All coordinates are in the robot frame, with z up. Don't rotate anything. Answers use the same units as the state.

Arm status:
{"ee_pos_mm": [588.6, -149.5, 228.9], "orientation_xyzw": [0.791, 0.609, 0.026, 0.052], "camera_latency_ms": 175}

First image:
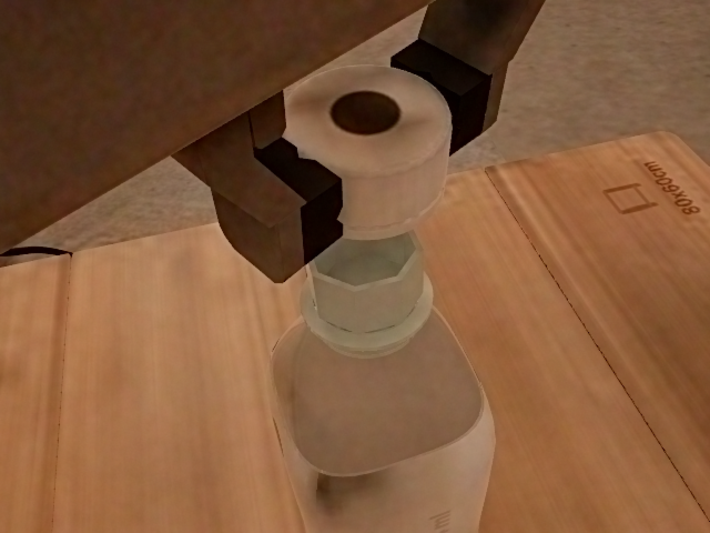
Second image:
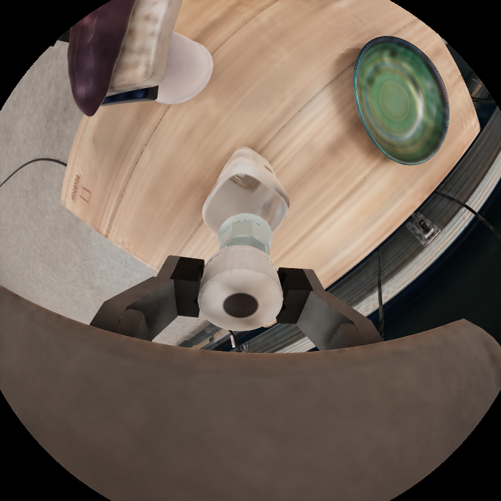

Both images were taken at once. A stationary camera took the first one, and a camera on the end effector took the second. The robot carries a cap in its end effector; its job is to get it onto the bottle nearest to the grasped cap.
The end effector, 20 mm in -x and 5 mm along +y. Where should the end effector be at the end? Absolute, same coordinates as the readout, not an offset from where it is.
[568.6, -144.5, 228.9]
